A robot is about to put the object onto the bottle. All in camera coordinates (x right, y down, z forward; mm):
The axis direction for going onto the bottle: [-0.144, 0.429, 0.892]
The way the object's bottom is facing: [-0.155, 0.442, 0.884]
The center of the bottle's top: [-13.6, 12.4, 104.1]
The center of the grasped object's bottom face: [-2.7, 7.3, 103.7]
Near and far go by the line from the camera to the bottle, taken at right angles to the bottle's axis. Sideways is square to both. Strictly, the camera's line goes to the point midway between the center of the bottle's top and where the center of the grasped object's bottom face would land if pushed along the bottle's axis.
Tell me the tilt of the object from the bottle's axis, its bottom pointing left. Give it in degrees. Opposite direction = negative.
+1

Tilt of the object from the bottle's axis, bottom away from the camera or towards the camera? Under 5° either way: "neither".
neither

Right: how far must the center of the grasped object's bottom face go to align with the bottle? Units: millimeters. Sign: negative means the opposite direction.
-9

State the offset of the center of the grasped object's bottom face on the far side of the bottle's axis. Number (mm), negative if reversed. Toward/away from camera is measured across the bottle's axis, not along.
+6
